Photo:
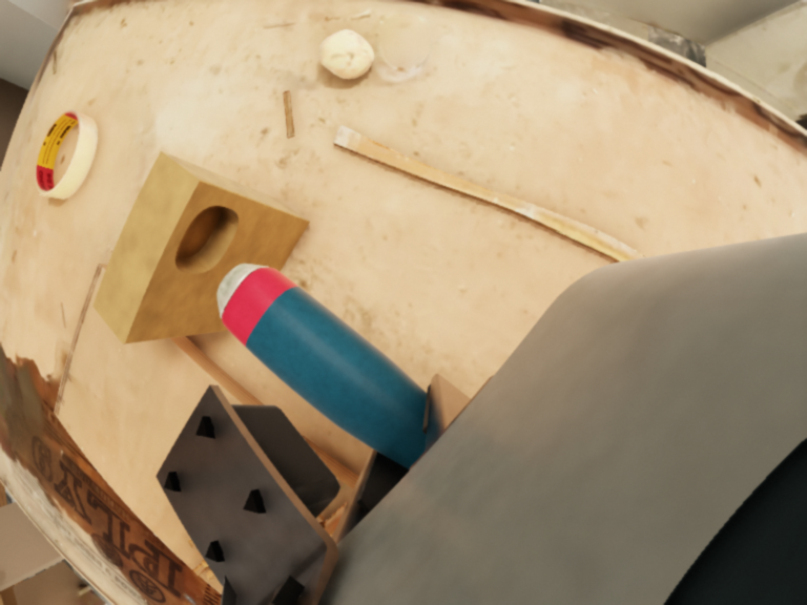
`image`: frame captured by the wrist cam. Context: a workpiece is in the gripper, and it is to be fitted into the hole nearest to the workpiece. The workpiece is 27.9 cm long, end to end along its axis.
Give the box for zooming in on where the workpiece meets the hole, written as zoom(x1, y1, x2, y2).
zoom(90, 140, 470, 520)
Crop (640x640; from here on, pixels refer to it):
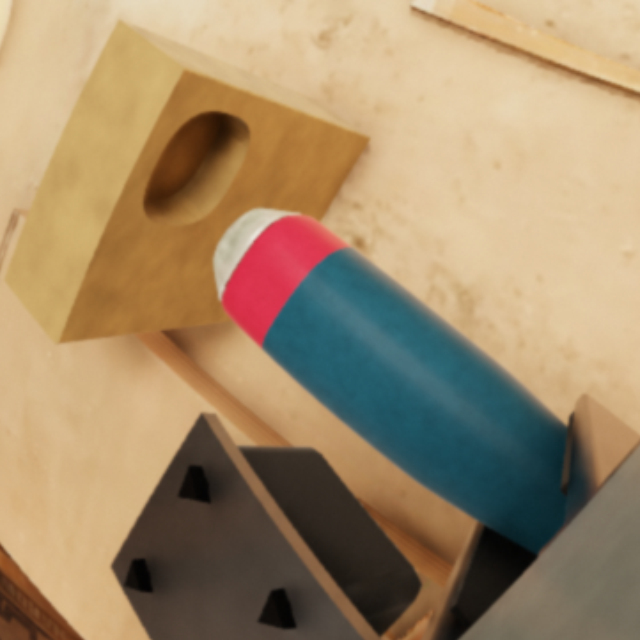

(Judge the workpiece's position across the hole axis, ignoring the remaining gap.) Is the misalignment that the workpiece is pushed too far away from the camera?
No

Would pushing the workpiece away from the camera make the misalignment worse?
No

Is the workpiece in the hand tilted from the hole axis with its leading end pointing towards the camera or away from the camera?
towards

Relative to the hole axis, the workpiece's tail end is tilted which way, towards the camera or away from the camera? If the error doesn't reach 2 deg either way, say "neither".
away

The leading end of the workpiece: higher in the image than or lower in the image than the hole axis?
lower

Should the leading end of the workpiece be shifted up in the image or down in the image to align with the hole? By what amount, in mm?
6.3 mm up

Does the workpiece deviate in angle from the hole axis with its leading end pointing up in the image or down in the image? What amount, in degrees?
1.9 deg up

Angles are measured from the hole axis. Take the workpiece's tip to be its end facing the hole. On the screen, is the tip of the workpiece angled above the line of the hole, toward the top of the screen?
Yes

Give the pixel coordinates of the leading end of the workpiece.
(236, 235)

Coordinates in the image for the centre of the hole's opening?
(198, 170)

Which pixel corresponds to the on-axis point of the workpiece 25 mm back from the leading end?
(309, 299)

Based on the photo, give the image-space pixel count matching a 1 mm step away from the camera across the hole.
2.2

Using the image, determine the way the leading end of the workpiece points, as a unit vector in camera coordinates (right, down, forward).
[-0.78, -0.62, 0.02]

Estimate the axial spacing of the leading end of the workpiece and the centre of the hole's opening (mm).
23.4

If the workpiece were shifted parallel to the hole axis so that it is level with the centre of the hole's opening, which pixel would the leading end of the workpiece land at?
(179, 186)
